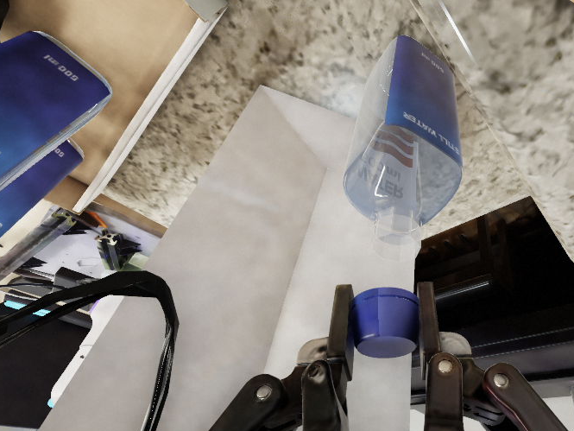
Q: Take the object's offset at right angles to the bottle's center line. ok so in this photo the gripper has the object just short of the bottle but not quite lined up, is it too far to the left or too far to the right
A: too far to the left
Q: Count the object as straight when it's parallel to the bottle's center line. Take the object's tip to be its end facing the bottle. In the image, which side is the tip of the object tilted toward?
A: Left
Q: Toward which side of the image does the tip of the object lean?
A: Left
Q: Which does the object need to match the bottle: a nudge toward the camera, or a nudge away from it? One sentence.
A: It needs a nudge toward the camera.
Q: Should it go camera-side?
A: Yes.
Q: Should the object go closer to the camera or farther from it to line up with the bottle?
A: Closer
